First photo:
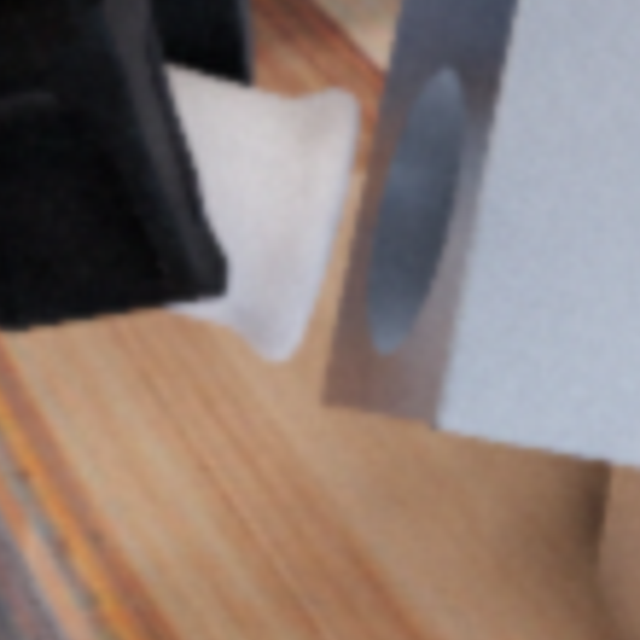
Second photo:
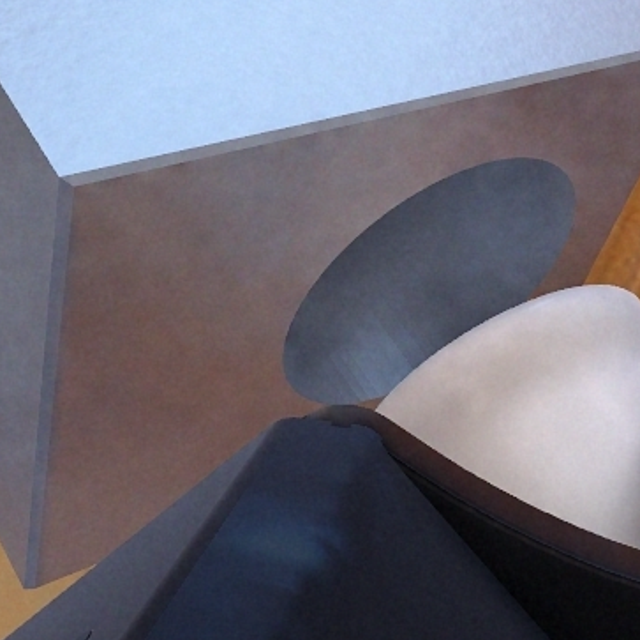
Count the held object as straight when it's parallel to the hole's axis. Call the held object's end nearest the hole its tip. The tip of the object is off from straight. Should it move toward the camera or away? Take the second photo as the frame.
away
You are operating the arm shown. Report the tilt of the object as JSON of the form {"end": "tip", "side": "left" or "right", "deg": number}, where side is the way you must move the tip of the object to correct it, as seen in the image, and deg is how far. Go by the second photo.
{"end": "tip", "side": "left", "deg": 5}
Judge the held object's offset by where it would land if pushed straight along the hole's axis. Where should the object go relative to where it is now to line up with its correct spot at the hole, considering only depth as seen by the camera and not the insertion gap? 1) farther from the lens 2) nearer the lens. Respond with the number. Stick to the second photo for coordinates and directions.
2
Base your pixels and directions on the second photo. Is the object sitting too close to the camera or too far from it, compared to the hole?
Too far
